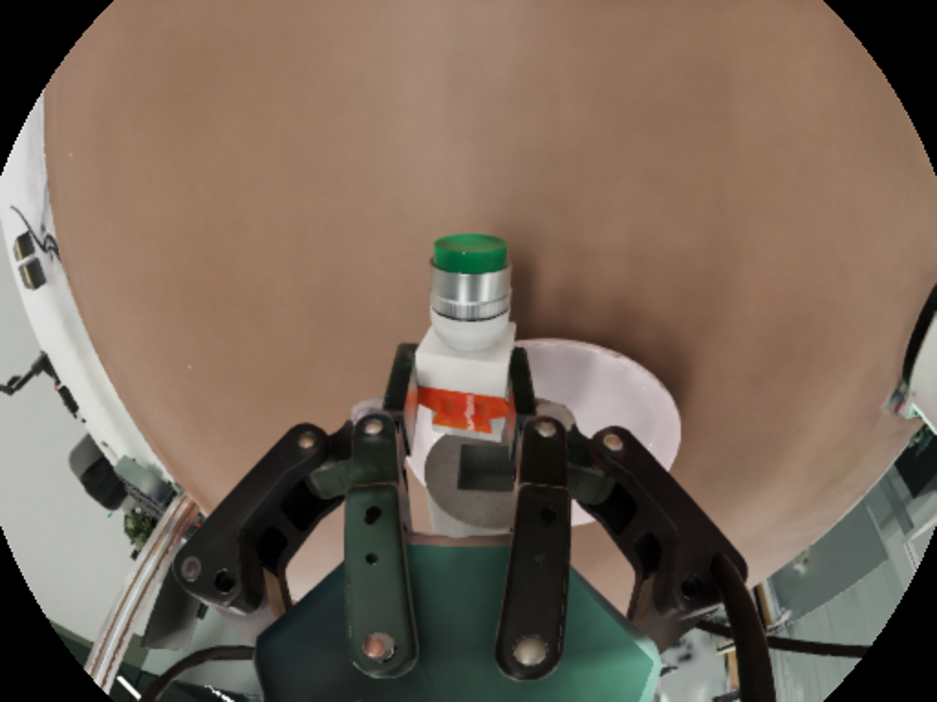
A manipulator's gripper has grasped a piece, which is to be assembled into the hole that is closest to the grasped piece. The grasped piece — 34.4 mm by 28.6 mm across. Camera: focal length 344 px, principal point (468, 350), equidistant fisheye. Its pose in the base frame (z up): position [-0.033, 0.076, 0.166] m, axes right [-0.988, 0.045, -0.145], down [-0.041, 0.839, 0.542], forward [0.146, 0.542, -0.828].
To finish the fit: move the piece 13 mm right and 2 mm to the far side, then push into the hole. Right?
No. Twist the piece 8° counterclockwise, as seen from its tail end. Then make that move, and slide it straight in.

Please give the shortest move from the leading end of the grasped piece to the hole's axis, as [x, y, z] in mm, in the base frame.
[-13.0, 0.8, -2.5]

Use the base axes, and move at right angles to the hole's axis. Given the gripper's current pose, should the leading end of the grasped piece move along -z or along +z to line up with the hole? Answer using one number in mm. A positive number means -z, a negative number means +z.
2

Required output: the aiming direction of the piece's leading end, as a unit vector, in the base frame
[0.06, 1.00, -0.01]

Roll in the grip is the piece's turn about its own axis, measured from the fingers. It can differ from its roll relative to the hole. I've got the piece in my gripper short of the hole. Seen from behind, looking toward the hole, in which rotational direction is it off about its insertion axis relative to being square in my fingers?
Clockwise

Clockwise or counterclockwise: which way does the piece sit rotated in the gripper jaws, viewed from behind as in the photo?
Clockwise

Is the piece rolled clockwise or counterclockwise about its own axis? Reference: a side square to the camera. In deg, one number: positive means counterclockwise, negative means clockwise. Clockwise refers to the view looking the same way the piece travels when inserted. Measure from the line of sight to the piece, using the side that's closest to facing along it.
-11

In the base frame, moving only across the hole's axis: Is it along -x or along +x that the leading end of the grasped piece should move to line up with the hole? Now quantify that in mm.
13 mm -x

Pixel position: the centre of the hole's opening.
(494, 467)

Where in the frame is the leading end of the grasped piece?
(468, 428)

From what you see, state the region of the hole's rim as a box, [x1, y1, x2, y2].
[456, 444, 530, 492]

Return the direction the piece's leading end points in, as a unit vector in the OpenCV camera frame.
[-0.01, 0.83, 0.56]

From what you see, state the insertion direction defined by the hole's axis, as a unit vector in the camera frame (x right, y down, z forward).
[-0.01, 0.84, 0.55]

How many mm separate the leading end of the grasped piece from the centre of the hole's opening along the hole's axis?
29 mm

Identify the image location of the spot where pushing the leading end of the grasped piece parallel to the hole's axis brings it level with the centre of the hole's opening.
(467, 468)
